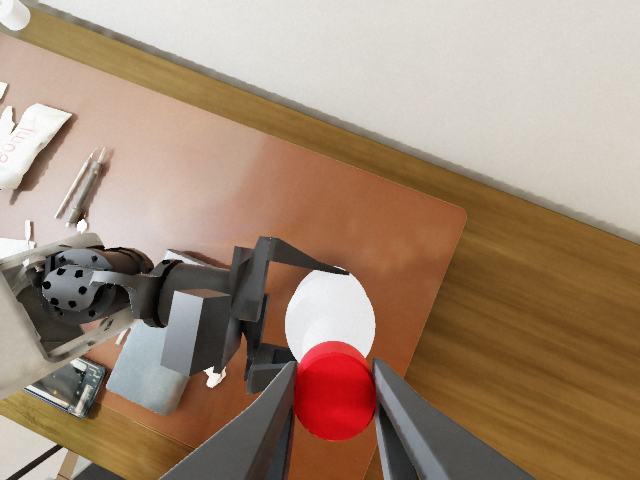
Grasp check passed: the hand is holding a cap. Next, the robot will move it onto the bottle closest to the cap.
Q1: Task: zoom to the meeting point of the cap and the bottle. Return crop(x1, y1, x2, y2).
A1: crop(270, 310, 410, 450)
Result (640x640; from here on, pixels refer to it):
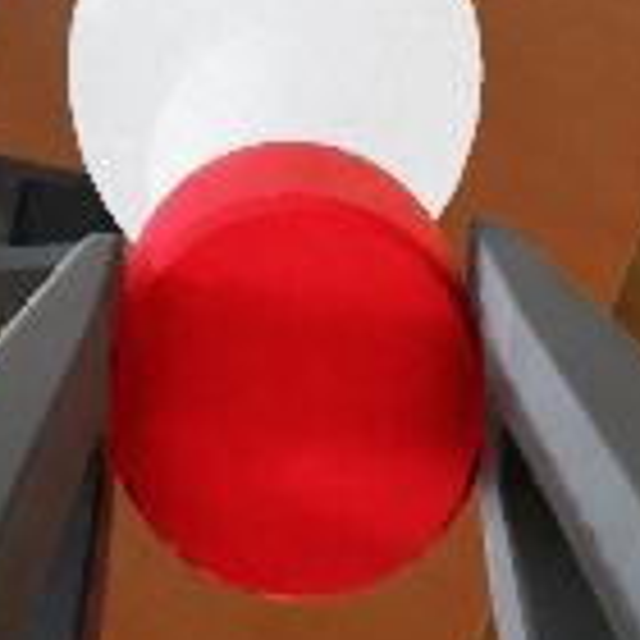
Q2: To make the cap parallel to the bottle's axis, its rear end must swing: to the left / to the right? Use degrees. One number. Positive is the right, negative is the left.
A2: -1.0
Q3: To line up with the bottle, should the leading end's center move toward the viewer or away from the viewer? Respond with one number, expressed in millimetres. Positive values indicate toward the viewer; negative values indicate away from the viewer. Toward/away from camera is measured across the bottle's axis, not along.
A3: -3.7
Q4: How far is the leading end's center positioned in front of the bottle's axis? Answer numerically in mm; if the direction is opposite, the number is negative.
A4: +3.7
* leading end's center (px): [291, 316]
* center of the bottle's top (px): [271, 252]
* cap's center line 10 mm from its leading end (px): [294, 368]
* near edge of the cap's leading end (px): [290, 138]
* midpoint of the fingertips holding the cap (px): [293, 291]
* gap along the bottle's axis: 24.3 mm
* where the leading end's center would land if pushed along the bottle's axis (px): [289, 218]
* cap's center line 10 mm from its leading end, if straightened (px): [292, 370]
